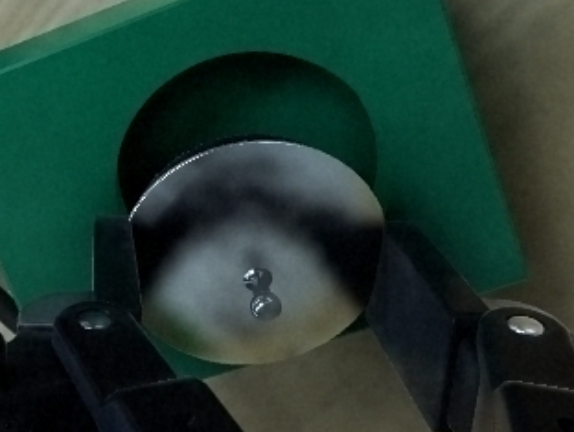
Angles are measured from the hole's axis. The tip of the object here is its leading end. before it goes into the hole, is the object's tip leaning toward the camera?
yes
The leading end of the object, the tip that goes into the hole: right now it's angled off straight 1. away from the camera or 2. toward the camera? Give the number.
2
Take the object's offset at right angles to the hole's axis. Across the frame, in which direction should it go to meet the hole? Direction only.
right
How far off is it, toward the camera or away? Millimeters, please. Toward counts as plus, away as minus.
-8 mm
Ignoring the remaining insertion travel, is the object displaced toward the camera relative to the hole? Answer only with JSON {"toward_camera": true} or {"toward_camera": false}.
{"toward_camera": false}
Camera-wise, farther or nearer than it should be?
Farther
